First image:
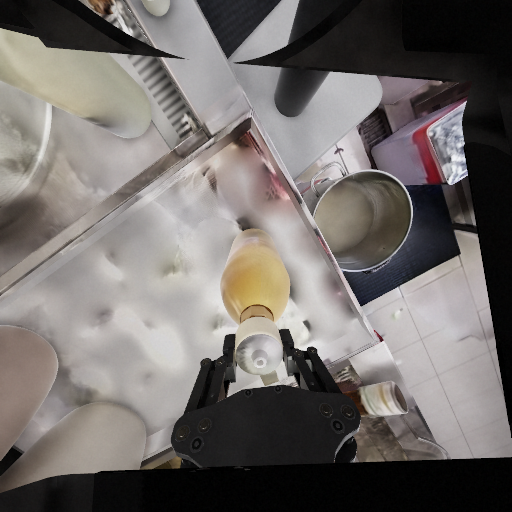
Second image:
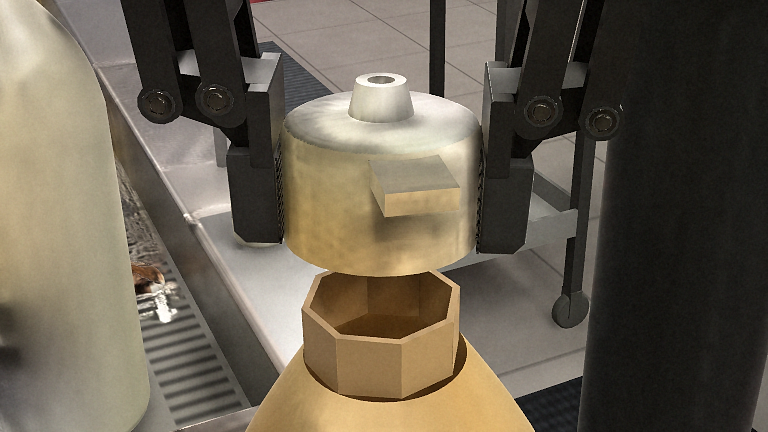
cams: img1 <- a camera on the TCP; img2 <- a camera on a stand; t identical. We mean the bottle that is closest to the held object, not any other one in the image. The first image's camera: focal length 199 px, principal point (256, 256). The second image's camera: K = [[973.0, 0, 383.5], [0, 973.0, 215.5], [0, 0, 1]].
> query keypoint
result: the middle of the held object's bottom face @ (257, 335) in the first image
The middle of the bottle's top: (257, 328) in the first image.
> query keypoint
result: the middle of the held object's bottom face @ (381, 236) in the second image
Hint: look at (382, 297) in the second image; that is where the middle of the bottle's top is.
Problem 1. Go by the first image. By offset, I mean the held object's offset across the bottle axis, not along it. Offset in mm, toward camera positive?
1.9 mm

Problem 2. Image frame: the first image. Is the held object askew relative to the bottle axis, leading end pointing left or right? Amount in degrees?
0 deg

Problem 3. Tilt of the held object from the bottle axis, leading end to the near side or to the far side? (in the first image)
far side
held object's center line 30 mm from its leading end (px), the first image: (259, 361)
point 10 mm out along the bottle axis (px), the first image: (257, 335)
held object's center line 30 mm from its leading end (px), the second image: (380, 83)
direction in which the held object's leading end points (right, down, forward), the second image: [0.00, 0.91, 0.40]
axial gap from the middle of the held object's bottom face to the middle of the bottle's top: 12.5 mm
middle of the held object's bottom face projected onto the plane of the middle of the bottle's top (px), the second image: (382, 291)
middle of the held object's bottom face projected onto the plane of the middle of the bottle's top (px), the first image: (256, 326)

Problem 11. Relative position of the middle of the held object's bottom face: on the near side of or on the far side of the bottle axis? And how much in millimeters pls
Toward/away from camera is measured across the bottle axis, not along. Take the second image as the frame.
far side, 1.9 mm

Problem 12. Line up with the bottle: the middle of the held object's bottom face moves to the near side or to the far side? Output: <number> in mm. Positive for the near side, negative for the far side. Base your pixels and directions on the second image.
1.9
